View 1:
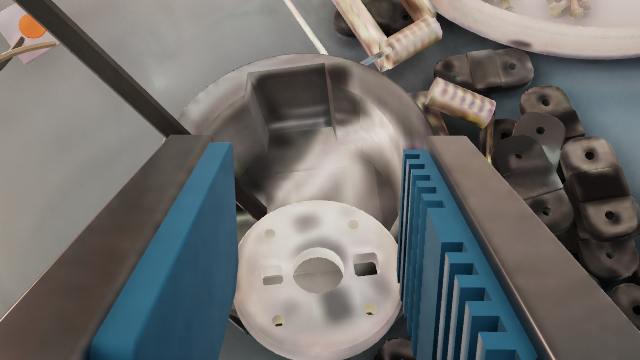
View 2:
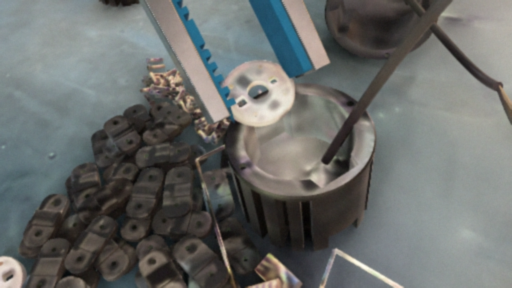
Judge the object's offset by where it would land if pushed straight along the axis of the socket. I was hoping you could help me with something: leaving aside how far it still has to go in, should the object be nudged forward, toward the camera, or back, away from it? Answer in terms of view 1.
back
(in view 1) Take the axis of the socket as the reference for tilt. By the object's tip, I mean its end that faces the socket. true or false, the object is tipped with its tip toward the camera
true
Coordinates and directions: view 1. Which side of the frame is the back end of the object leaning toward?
Right
